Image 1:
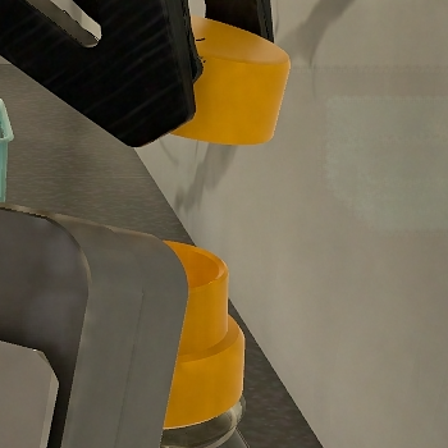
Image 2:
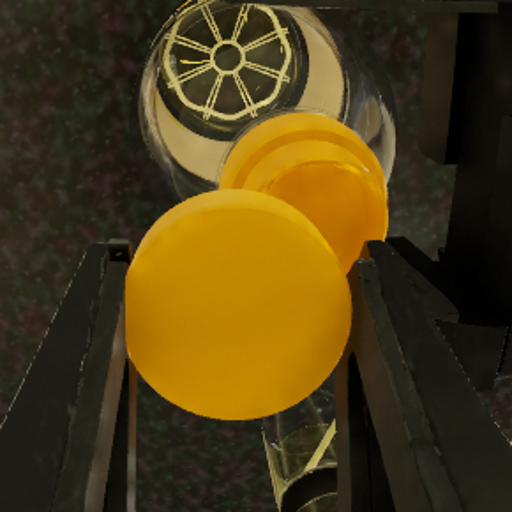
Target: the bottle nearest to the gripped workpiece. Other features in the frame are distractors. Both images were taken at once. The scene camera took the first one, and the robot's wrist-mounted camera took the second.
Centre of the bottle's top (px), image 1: (147,263)
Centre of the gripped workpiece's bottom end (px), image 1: (183,113)
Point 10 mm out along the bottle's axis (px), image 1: (150,200)
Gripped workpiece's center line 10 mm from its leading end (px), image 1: (198,51)
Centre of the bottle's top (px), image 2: (318,227)
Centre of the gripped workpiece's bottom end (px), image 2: (233,291)
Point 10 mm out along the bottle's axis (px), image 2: (331,249)
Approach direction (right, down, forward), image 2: [-0.10, -0.16, 0.98]
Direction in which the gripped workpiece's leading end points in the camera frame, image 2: [-0.06, 0.02, 1.00]
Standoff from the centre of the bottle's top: 19.9 mm
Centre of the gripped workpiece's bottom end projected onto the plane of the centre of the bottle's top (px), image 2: (225,239)
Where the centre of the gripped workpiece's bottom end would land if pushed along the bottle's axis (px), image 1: (177,233)

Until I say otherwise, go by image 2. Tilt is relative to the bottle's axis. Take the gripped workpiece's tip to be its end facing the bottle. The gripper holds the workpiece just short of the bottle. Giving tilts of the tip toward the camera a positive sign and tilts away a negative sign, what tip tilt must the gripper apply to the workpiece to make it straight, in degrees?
+10.3°

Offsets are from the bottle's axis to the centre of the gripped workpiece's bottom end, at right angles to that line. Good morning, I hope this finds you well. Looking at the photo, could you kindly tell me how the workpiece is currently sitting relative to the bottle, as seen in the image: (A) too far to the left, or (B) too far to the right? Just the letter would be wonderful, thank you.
A

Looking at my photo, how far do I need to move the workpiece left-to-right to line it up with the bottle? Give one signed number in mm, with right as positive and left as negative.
+15.6 mm
